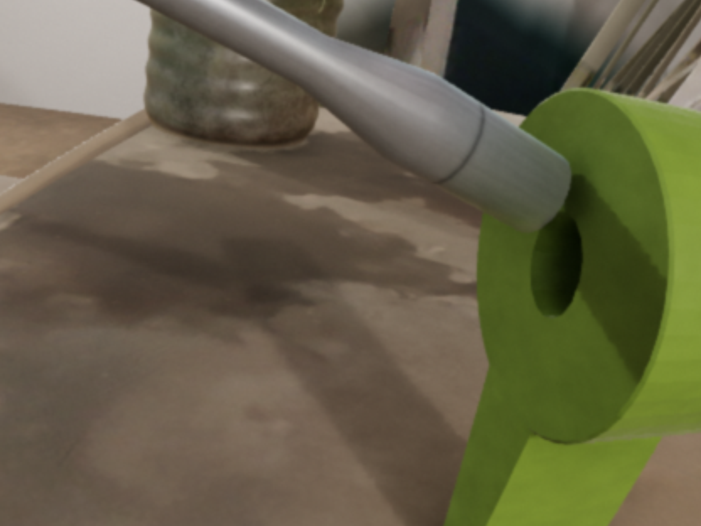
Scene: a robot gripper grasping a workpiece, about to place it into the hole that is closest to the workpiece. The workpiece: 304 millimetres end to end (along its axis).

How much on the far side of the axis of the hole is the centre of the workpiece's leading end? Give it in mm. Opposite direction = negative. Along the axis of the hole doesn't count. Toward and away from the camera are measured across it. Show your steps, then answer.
Leading end at [541, 193], hole at [555, 264]
Gap along the axis ≈ 5.0 mm
Pushed straight in, it lands at [565, 196]
Its miss has a component of 5.1 px nearer to the camera
Scale that way ≈ 3.01 px/mm
Offset = 5.1 / 3.01 = 1.7 mm
=> -1.7

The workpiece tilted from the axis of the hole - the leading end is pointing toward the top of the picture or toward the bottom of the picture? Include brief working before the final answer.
Leading end at [541, 193]
50 mm back along its center line: [296, 62]
If it were straight, that would be at [252, 168]
The difference has a component of 101.7 px toward the top of the picture
At about 6.81 px/mm, that's 101.7 / 6.81 = 14.9 mm
Its back end leans asin(14.9 / 50) = 17° that way, so its leading end points toward the bottom of the picture
=> Down

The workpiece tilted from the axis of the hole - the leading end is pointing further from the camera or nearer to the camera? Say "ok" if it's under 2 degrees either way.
Further

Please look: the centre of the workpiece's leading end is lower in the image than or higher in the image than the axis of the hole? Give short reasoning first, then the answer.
Leading end at [541, 193], hole at [555, 264]
Gap along the axis ≈ 5.0 mm
Pushed straight in, it lands at [565, 196]
Its miss has a component of 69.1 px toward the top of the picture
Scale that way ≈ 5.63 px/mm
Offset = 69.1 / 5.63 = 12.3 mm
=> Higher

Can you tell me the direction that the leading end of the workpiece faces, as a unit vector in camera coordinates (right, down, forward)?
[0.75, 0.31, 0.58]

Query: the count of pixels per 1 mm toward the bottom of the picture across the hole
5.6

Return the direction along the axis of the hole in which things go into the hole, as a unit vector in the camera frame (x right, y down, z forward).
[0.91, 0.04, 0.41]

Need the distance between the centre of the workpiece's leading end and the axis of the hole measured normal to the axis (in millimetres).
12.4 mm
